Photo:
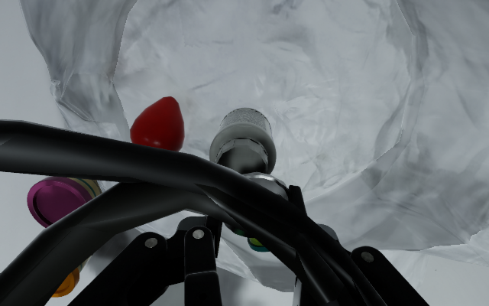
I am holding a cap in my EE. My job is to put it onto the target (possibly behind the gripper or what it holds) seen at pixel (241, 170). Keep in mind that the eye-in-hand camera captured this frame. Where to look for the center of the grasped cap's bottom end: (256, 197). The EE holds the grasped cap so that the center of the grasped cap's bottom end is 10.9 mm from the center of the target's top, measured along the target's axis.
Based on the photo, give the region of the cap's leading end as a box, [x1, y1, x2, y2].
[222, 171, 290, 219]
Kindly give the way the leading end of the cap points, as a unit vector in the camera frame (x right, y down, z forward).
[0.06, -0.60, 0.80]
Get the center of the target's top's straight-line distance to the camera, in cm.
16.2 cm
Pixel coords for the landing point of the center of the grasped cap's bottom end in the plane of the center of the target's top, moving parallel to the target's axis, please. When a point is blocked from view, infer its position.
(256, 188)
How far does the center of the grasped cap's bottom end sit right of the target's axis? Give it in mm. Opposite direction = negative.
+9.8
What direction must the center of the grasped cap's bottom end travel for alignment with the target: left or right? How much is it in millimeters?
9.8 mm left
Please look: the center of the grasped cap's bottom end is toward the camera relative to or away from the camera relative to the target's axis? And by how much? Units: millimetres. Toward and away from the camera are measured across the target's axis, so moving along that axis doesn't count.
12.2 mm away
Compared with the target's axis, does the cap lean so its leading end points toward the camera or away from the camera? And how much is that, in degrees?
16° toward
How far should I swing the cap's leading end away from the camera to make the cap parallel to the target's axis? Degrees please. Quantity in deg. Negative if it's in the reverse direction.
+16
